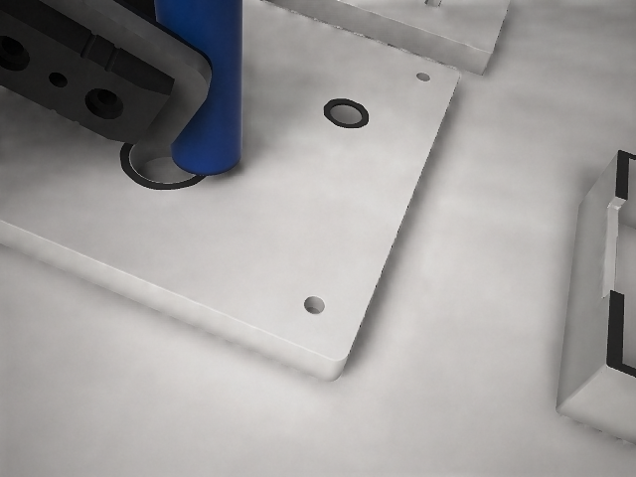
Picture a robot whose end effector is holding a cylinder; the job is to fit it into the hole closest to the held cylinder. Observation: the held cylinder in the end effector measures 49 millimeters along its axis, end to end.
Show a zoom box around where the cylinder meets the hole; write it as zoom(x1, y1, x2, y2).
zoom(50, 0, 310, 260)
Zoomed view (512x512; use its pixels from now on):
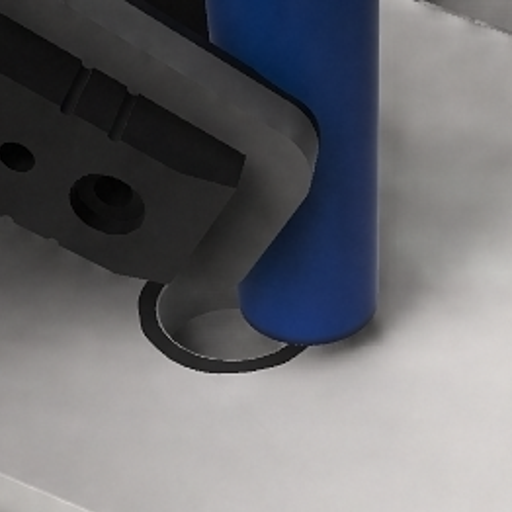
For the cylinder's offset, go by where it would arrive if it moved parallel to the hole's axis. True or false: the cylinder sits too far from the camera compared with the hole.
False
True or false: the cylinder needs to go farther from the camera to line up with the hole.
True
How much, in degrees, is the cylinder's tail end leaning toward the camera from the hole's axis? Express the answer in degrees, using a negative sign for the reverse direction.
-2
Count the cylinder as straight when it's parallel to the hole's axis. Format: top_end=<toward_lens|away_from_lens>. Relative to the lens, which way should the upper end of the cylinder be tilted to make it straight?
top_end=toward_lens
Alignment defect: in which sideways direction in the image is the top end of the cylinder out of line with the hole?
Left
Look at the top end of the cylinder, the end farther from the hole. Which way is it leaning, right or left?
Left
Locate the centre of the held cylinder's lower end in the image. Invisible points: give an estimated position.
(309, 301)
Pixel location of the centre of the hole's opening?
(232, 307)
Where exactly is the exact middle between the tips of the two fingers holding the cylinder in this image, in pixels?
(227, 113)
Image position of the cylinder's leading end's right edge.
(377, 300)
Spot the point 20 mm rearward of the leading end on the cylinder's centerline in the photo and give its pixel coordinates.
(301, 156)
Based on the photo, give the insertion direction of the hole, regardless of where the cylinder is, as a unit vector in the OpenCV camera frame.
[-0.16, 0.64, 0.76]
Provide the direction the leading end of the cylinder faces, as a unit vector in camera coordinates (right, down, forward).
[-0.10, 0.66, 0.75]
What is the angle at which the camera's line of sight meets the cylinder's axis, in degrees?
49
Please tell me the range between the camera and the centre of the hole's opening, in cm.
14.5 cm
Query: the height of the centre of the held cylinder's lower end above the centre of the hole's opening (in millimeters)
3
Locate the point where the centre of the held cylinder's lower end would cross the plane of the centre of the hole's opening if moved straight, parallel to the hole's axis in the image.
(308, 318)
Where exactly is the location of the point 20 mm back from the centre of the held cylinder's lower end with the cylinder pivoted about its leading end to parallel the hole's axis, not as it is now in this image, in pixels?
(312, 159)
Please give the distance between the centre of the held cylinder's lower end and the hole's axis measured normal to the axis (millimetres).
9
